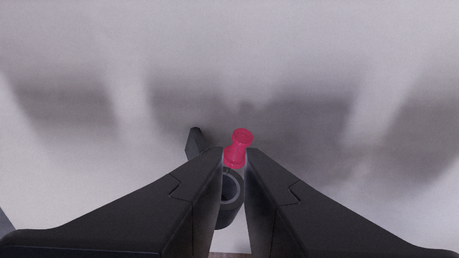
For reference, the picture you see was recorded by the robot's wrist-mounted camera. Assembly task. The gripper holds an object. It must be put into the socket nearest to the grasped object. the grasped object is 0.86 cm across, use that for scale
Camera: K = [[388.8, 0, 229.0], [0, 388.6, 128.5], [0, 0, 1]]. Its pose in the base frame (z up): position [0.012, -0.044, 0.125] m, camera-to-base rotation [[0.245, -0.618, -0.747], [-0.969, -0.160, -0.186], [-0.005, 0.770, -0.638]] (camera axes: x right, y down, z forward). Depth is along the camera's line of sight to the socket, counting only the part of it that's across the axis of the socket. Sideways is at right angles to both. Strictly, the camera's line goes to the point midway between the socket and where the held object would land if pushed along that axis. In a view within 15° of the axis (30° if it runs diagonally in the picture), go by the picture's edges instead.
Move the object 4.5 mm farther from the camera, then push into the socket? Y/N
Yes. It's already straight, so go ahead.

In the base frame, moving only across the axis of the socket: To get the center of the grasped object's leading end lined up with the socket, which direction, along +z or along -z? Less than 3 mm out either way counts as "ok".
-z

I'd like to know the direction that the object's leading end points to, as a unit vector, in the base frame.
[-1.00, -0.01, 0.01]

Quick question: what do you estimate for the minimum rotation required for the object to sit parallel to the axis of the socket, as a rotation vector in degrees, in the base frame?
[0, -1, -1]

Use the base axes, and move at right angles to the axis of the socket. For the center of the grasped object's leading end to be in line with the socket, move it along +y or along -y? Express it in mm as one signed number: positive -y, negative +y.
+2.1

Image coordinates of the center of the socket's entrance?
(222, 187)

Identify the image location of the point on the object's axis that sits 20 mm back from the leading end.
(240, 141)

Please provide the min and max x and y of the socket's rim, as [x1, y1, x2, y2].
[207, 174, 237, 201]

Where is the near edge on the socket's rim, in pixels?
(216, 199)

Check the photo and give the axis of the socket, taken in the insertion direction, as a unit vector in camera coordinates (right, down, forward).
[-0.25, 0.62, 0.75]

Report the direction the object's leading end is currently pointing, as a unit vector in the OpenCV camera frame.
[-0.24, 0.63, 0.74]

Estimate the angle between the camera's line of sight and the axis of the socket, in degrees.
33 degrees

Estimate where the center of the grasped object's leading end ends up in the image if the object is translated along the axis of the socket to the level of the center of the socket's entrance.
(217, 195)

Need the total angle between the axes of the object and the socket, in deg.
1 degree

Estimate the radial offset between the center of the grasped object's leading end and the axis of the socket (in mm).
4.6 mm
